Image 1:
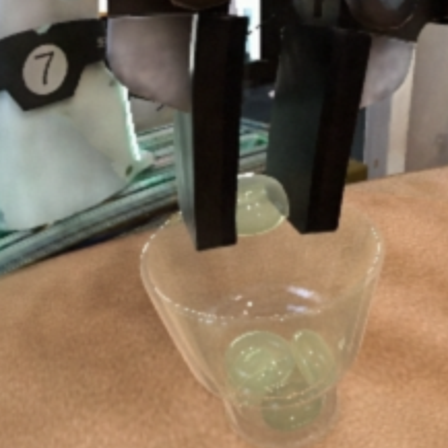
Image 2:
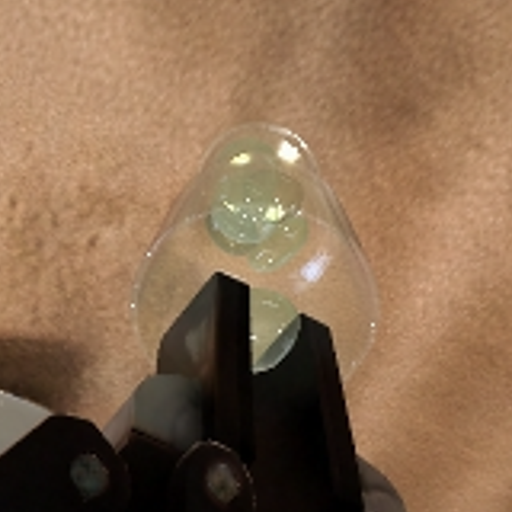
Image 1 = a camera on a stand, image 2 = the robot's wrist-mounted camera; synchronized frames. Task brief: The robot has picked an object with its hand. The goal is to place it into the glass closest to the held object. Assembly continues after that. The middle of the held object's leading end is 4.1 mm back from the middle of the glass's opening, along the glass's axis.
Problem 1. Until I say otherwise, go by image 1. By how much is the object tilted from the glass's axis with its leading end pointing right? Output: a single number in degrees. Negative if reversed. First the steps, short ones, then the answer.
Leading end at (248, 219)
10 mm back along its center line: (247, 173)
If it were straight, that would be at (244, 173)
The difference has a component of 2.5 px right
At about 5.14 px/mm, that's 2.5 / 5.14 = 0.5 mm
Its rear end leans asin(0.5 / 10) = 3° that way, so its leading end points left
Answer: -3
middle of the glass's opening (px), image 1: (260, 238)
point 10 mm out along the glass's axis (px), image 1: (257, 193)
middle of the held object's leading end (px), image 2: (252, 317)
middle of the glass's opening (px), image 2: (255, 313)
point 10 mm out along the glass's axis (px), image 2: (254, 348)
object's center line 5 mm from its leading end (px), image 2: (252, 336)
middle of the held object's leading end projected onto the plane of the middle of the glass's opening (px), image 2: (253, 303)
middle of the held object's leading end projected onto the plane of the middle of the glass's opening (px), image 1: (250, 236)
